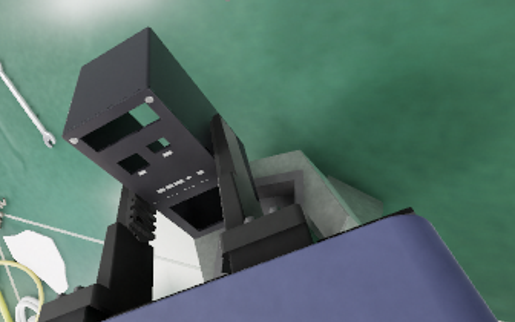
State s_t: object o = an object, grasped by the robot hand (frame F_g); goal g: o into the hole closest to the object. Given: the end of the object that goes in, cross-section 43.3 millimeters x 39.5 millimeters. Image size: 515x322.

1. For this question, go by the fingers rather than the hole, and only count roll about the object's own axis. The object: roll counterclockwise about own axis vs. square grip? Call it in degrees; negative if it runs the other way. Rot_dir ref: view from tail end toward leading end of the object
0

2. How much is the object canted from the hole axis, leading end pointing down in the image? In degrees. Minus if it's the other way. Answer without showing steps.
4

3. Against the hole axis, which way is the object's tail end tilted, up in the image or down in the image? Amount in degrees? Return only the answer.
Up, 4°

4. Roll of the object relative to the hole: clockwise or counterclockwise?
Counterclockwise

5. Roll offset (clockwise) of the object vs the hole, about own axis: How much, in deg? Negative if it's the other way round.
-19

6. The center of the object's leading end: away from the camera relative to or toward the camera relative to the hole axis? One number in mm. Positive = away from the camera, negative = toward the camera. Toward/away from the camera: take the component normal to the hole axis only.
18

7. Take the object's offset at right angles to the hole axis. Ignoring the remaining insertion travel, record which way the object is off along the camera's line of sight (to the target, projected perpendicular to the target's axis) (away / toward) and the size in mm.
Away, 18 mm

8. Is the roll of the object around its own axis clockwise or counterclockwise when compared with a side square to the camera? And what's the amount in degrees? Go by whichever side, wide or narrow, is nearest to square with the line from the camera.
Clockwise, 29°

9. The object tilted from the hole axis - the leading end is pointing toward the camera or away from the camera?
Away

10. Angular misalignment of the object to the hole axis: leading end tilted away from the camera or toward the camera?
Away
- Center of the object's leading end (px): (221, 189)
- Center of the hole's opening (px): (258, 225)
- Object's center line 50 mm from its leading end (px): (171, 139)
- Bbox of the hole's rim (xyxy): [221, 179, 295, 272]
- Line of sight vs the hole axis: 39°
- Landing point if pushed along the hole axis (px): (241, 205)
